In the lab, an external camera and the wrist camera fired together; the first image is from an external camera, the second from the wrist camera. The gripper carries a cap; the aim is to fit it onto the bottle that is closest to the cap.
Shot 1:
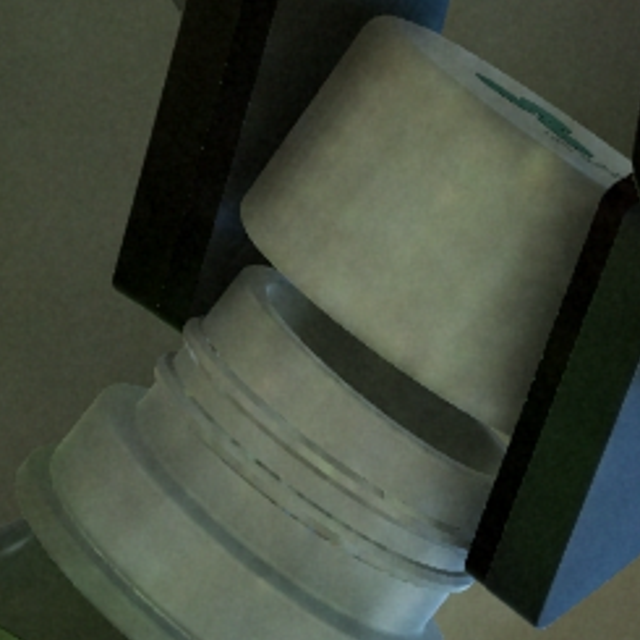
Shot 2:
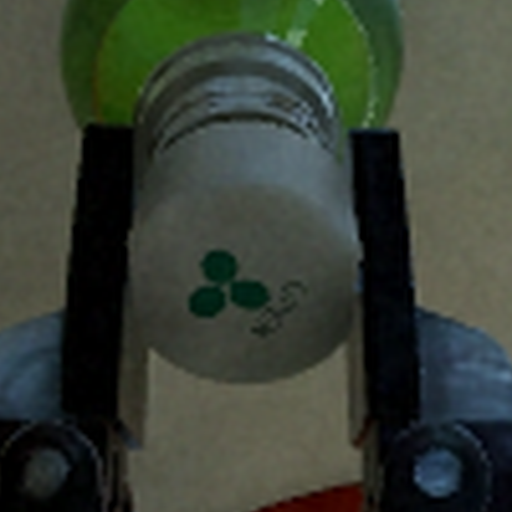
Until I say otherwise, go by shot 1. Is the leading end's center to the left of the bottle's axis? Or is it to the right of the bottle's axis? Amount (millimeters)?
0.3 mm left

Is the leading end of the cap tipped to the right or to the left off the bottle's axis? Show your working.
Leading end at (413, 339)
10 mm back along its center line: (496, 219)
If it were straight, that would be at (502, 224)
The difference has a component of 7.9 px to the left
At about 14.83 px/mm, that's 7.9 / 14.83 = 0.5 mm
Its tail end leans asin(0.5 / 10) = 3° that way, so its leading end points to the right
Answer: Right

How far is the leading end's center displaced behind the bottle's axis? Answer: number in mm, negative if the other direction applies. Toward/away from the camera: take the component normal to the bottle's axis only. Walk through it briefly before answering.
Shot 1: leading end at (413, 339), bottle at (388, 377)
Shot 2: leading end at (245, 221), bottle at (240, 193)
Let g be the gap along the axis, d the offset away from shot 1's camera, and s the offset to the right in shot 1
s ≈ -0.3 mm
In shot 1 it looks 3.1 mm out along the axis: 0.98 g + 0.19 d = 3.1
In shot 2 it looks 3.7 mm out along the axis: 0.46 g - 0.85 d - 0.26 s = 3.7
Solving: g = 3.6 mm, d = -2.3 mm
Answer: -2.3

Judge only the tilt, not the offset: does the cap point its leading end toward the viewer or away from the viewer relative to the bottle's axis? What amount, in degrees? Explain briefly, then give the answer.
If it were straight, the cap would be seen about 80° from end-on
It's seen about 81° from end-on
Its tail end leans 81 - 80 = 1° away from the viewer, so its leading end points toward the viewer
Answer: 1 deg toward
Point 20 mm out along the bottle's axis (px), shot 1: (565, 149)
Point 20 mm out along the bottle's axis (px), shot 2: (246, 272)
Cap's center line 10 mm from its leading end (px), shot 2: (244, 260)
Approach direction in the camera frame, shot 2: [-0.12, -0.44, 0.89]
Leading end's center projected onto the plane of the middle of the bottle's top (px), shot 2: (244, 208)
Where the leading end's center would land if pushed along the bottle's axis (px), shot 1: (381, 379)
